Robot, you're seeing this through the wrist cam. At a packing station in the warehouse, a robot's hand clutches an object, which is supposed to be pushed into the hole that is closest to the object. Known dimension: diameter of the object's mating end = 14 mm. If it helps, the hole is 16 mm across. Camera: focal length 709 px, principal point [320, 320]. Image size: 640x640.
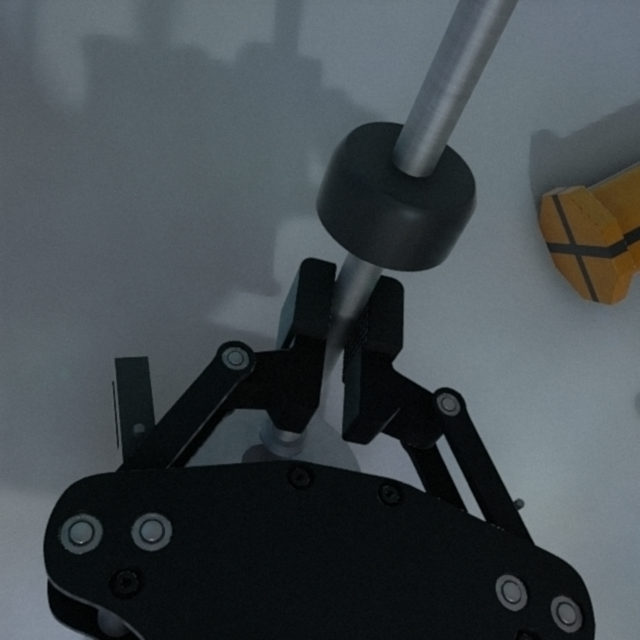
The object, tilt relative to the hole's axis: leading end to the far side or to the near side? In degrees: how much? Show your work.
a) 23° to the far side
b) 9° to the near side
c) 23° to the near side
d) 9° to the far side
If it were straight, the object would be seen about 44° from end-on
It's seen about 35° from end-on
Its tail end leans 44 - 35 = 9° to the near side, so its leading end points to the far side
Answer: d
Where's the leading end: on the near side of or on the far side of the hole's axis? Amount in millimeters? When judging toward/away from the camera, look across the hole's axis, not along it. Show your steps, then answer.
Leading end at [283, 436], hole at [269, 466]
Gap along the axis ≈ 12.2 mm
Pushed straight in, it lands at [271, 464]
Its miss has a component of 2.1 px to the far side
Scale that way ≈ 2.7 px/mm
Offset = 2.1 / 2.7 = 0.8 mm
Answer: Far side, 0.8 mm
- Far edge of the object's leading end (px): [291, 417]
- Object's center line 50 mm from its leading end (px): [338, 318]
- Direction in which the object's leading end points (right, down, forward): [-0.28, 0.64, 0.71]
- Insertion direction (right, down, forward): [-0.31, 0.75, 0.59]
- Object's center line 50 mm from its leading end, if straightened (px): [343, 295]
